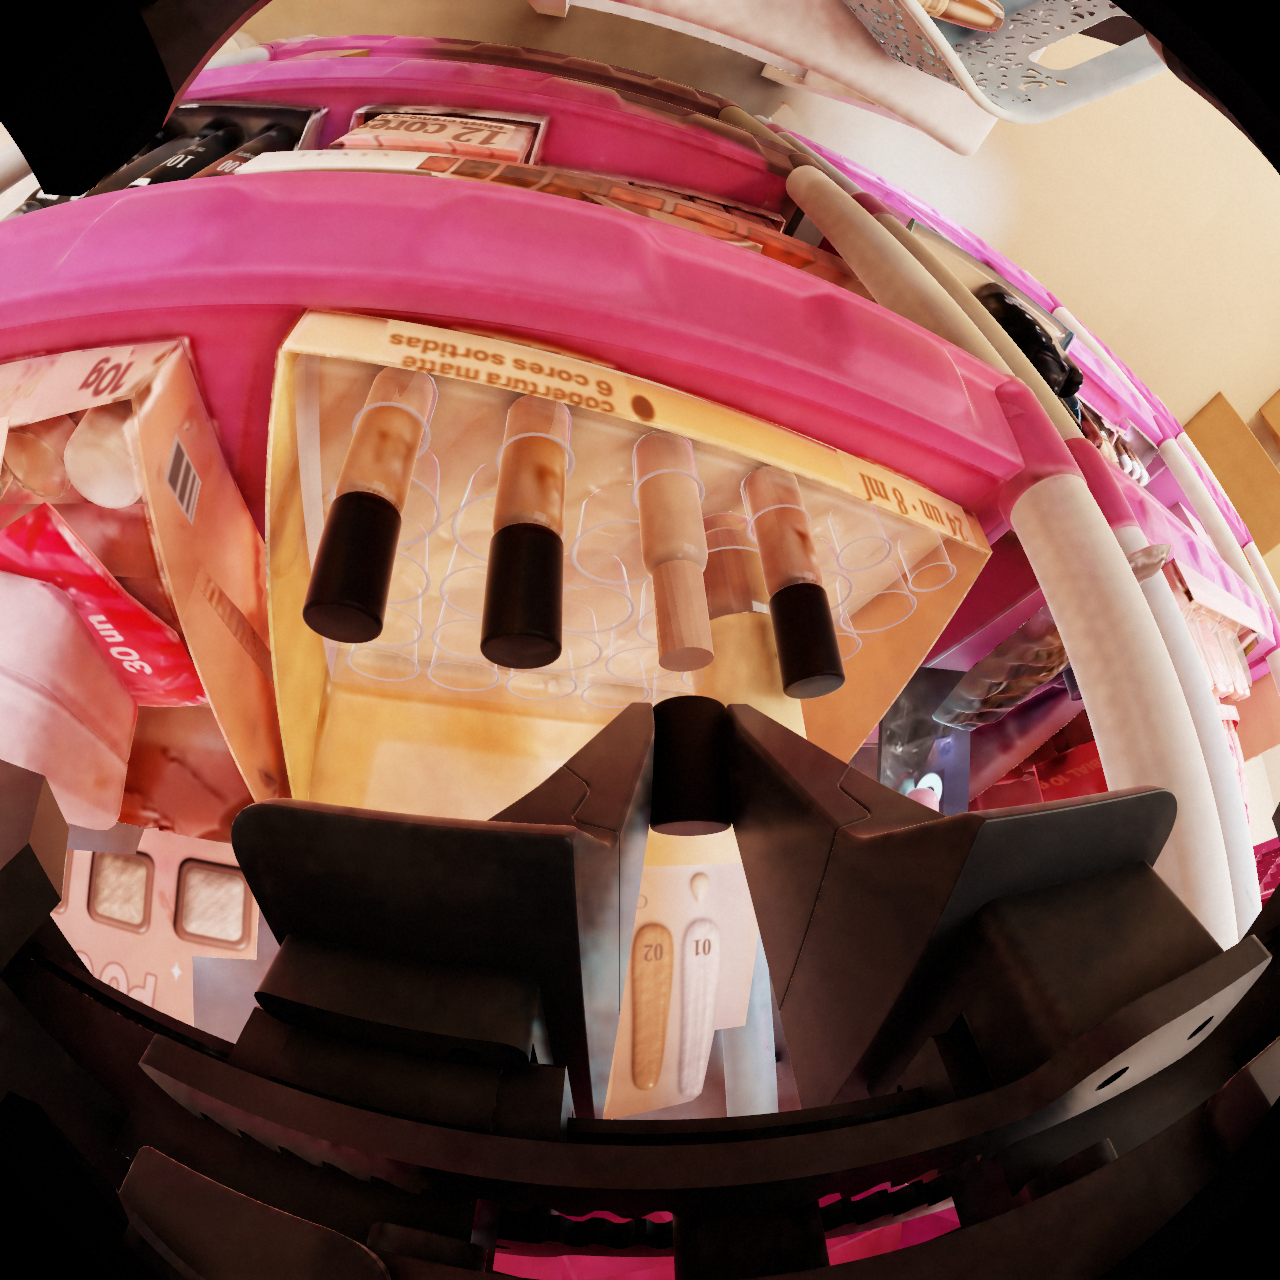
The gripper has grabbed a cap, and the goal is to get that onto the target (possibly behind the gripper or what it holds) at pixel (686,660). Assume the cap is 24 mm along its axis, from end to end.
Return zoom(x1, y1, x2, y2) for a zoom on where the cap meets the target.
zoom(540, 580, 830, 870)
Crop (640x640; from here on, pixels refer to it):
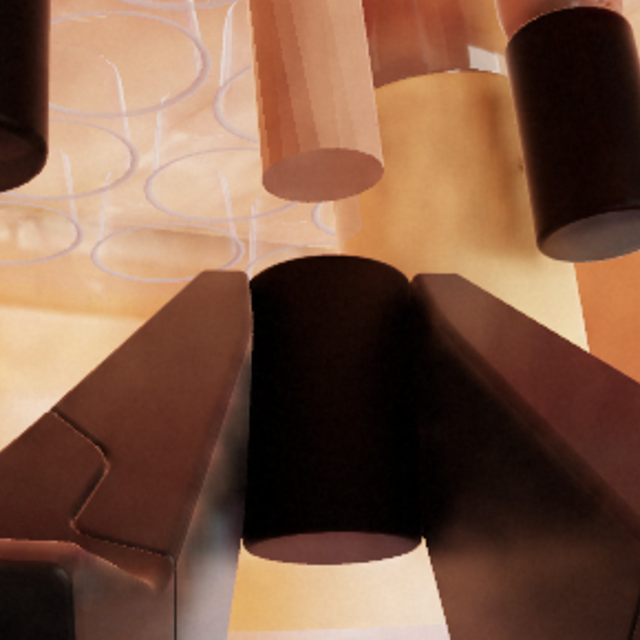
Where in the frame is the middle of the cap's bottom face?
[328, 286]
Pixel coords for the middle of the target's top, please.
[322, 176]
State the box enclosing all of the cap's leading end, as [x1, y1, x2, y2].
[245, 251, 410, 318]
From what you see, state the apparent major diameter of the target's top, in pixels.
123
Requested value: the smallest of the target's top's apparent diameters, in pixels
53
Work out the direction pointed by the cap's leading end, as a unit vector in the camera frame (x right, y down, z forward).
[0.01, -0.86, 0.51]
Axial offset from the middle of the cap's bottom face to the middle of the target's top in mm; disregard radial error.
9.4 mm
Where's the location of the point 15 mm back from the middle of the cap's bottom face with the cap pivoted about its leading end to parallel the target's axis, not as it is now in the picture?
[343, 451]
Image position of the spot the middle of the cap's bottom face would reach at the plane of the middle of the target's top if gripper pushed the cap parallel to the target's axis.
[318, 191]
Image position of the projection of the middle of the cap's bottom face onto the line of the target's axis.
[332, 274]
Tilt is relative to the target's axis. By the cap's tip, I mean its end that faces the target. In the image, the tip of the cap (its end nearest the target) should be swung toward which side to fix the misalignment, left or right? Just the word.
left
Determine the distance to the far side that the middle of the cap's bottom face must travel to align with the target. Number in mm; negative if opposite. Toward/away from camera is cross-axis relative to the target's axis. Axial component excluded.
-3.0
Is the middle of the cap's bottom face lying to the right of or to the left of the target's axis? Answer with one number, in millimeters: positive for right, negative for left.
-0.5
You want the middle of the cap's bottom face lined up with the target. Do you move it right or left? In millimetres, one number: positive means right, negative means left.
0.5
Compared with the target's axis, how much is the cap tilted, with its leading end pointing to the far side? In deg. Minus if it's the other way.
3.1
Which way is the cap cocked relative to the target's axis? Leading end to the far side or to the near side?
far side
